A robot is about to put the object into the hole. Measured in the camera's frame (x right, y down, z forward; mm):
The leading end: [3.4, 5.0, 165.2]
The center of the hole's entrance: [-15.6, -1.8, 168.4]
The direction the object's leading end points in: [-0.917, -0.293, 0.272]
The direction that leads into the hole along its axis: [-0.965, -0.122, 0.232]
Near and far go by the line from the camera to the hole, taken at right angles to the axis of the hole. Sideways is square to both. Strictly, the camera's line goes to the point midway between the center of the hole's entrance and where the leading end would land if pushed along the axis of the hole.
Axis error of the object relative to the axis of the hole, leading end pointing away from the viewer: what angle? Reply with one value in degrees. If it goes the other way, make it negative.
2

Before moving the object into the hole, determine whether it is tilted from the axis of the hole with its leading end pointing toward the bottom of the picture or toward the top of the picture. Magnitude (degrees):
Up, 10°

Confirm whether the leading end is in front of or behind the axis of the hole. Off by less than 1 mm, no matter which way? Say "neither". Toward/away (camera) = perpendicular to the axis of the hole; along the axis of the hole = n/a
Behind

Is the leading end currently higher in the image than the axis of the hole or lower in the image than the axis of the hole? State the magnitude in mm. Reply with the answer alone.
Lower, 4 mm
